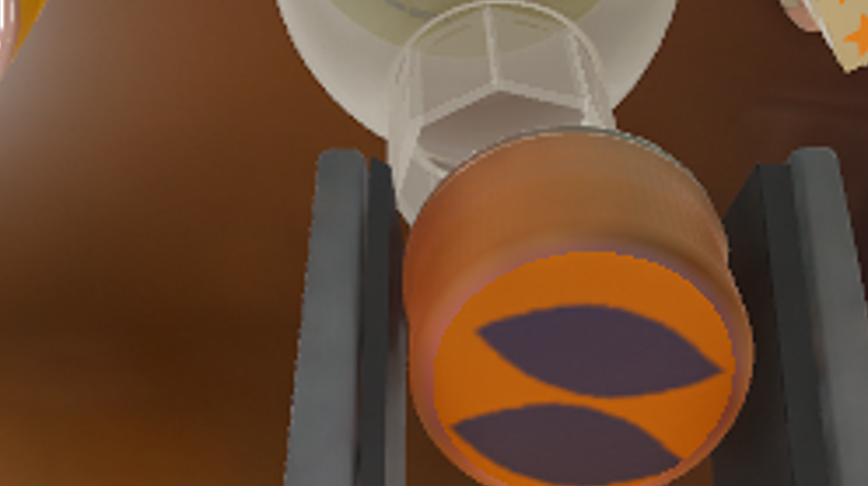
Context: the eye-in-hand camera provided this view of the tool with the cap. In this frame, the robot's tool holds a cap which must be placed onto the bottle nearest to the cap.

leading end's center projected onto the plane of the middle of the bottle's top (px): (546, 176)
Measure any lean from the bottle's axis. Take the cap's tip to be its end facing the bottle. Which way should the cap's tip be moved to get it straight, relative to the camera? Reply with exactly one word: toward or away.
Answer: toward
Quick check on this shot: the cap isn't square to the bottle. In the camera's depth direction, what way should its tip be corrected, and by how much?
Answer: Toward the camera, 13°
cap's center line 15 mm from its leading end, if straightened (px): (582, 378)
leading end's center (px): (563, 271)
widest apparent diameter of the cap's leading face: 320 px
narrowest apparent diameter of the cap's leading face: 274 px
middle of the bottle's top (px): (507, 181)
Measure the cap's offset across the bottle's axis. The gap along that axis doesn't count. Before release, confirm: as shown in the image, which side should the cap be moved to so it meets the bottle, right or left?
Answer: Left
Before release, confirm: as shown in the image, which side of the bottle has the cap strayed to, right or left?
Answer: Right
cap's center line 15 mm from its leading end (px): (577, 352)
